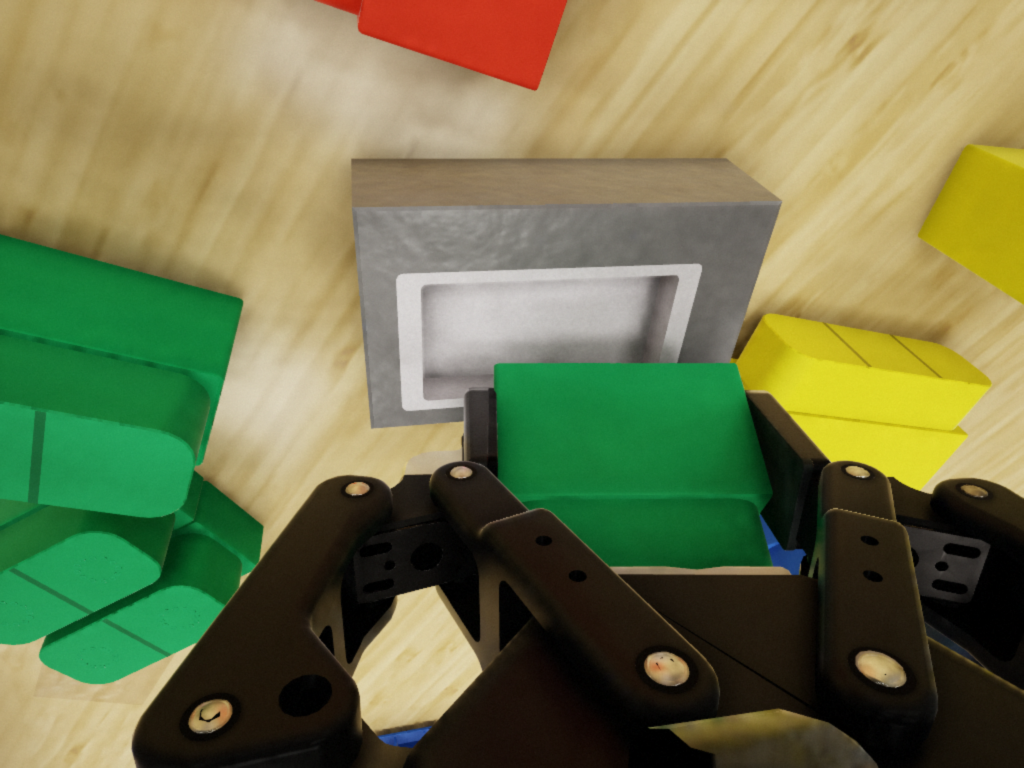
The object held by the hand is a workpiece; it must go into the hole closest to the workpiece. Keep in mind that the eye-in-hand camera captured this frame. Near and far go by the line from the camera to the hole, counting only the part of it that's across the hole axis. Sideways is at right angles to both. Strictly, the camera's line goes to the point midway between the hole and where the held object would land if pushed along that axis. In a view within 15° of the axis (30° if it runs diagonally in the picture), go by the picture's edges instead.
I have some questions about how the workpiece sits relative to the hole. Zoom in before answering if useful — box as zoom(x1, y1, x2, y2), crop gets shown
zoom(290, 138, 920, 768)
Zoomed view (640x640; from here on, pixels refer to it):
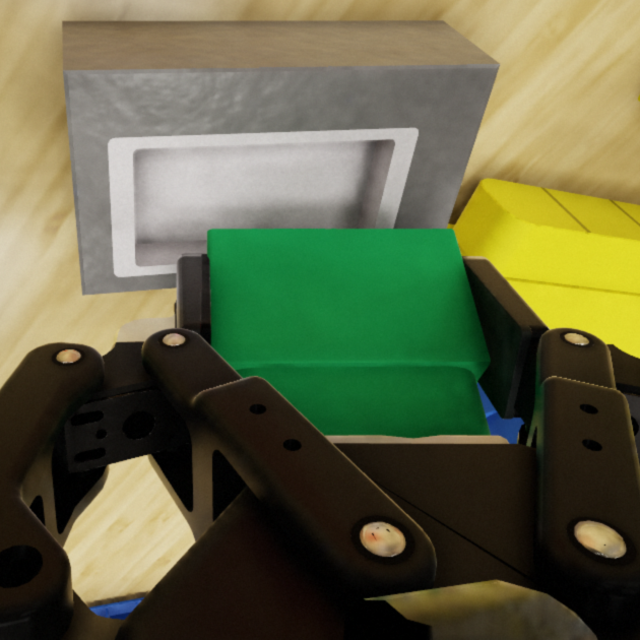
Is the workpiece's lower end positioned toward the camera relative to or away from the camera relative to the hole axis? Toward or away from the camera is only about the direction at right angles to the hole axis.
Away
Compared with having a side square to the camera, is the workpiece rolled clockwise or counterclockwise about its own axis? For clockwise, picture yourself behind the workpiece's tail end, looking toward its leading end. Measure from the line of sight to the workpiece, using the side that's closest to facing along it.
Clockwise
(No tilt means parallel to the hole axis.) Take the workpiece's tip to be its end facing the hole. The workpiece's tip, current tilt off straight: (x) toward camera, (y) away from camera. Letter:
x
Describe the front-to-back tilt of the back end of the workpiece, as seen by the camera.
Leaning away from the camera
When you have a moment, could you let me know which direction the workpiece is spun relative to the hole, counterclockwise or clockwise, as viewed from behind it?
Counterclockwise
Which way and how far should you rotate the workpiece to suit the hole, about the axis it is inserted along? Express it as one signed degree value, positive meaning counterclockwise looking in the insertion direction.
-3.7°
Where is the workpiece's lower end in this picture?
(323, 264)
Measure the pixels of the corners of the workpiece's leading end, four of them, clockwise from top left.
(207, 228), (455, 228), (422, 295), (206, 296)
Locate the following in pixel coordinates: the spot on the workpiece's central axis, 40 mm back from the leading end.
(342, 403)
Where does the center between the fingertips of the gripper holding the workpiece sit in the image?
(328, 285)
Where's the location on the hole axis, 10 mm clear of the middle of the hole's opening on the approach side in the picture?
(271, 226)
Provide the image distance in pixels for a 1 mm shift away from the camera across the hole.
3.0
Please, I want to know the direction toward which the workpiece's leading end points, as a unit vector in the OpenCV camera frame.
[-0.02, -0.80, 0.60]
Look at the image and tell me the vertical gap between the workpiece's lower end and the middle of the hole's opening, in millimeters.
11 mm
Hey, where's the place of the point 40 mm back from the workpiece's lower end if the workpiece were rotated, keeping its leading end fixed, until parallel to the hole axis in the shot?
(377, 375)
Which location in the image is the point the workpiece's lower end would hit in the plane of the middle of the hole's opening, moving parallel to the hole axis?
(311, 240)
